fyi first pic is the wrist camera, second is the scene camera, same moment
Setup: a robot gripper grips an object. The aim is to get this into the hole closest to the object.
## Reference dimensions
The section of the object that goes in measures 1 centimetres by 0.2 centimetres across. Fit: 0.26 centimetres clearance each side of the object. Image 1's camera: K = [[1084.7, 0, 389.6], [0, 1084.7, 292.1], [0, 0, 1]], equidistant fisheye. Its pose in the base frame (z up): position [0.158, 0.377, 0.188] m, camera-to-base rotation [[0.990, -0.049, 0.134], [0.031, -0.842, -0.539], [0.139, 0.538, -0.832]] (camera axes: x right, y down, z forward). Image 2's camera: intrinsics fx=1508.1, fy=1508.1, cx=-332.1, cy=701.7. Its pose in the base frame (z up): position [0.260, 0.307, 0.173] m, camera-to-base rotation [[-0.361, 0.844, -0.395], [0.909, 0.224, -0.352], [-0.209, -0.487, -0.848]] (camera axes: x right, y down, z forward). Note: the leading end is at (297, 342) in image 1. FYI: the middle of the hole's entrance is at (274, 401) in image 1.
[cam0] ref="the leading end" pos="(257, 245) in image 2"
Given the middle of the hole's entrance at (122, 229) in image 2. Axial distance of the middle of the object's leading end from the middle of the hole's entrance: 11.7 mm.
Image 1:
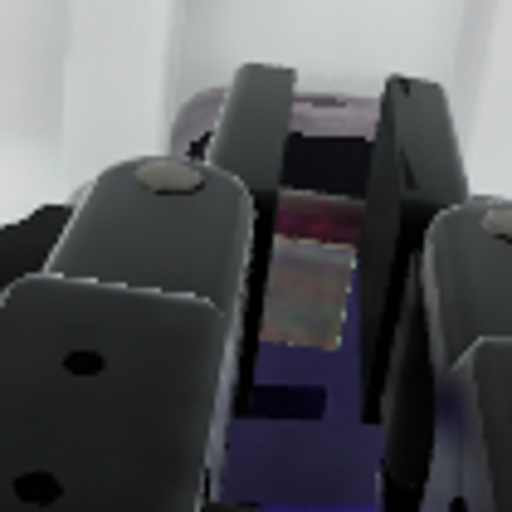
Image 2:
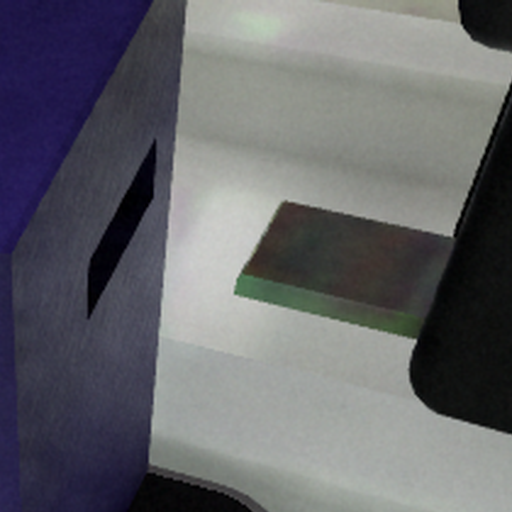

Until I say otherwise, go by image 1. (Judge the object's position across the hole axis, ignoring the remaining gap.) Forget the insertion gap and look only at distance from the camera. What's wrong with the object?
Too close to the camera.

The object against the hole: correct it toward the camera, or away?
away

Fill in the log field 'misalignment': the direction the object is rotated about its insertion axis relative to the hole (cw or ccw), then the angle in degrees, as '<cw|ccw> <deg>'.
cw 7

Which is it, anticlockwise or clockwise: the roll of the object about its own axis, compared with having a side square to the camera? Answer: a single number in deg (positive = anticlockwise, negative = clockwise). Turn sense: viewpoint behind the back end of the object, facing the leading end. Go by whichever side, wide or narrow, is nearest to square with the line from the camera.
4

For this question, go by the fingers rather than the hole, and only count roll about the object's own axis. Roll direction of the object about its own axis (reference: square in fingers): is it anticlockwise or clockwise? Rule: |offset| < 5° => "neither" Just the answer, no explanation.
neither
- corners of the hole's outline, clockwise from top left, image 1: (216, 382), (328, 387), (335, 421), (218, 416)
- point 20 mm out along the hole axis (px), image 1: (293, 272)
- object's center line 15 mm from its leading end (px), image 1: (315, 236)
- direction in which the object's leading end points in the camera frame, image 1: [-0.19, 0.84, 0.51]
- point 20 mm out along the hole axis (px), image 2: (363, 282)
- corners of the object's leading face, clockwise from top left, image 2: (281, 197), (277, 218), (233, 294), (237, 274)
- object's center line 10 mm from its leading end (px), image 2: (386, 275)
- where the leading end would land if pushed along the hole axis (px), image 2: (117, 215)
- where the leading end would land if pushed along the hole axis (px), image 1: (286, 415)
